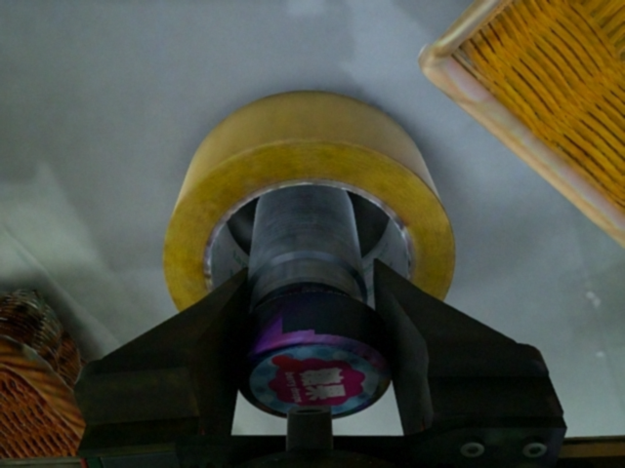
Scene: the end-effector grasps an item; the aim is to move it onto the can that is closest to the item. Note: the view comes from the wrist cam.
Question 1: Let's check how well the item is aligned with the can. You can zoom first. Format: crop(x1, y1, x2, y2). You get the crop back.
crop(200, 230, 400, 430)
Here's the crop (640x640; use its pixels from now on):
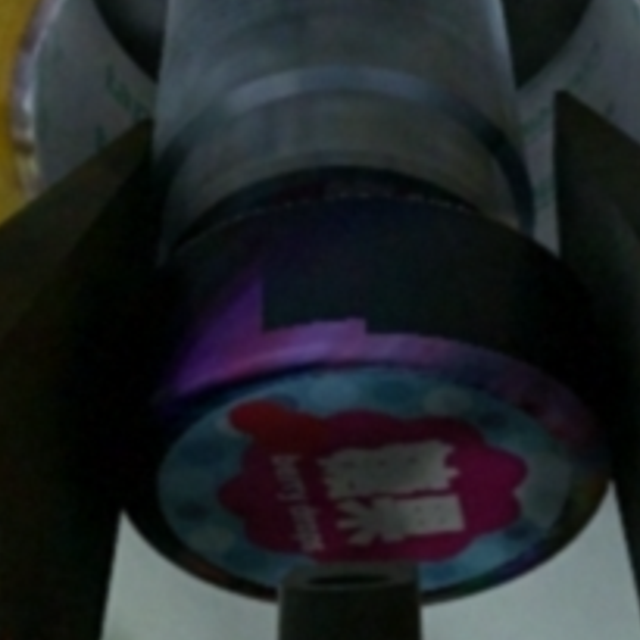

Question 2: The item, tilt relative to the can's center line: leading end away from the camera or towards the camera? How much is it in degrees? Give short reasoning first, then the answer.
Leading end at (360, 348)
10 mm back along its center line: (362, 430)
If it were straight, that would be at (362, 418)
The difference has a component of 12.9 px away from the camera
At about 7.16 px/mm, that's 12.9 / 7.16 = 1.8 mm
Its back end leans asin(1.8 / 10) = 10° that way, so its leading end points towards the camera
Answer: Towards, 10 deg

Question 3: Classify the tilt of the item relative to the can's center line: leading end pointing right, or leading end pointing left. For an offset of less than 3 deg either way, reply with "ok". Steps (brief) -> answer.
Leading end at (360, 348)
10 mm back along its center line: (362, 430)
If it were straight, that would be at (362, 418)
The difference has a component of 0.6 px left
At about 10.01 px/mm, that's 0.6 / 10.01 = 0.1 mm
Its back end leans asin(0.1 / 10) = 1° that way, so its leading end points right
Answer: ok
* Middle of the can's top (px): (341, 313)
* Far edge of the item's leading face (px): (363, 478)
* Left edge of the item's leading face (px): (123, 353)
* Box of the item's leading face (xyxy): [123, 192, 597, 478]
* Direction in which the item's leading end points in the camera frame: [-0.02, -0.69, 0.73]
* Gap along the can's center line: 5.4 mm
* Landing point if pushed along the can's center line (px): (358, 313)
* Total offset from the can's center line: 1.9 mm
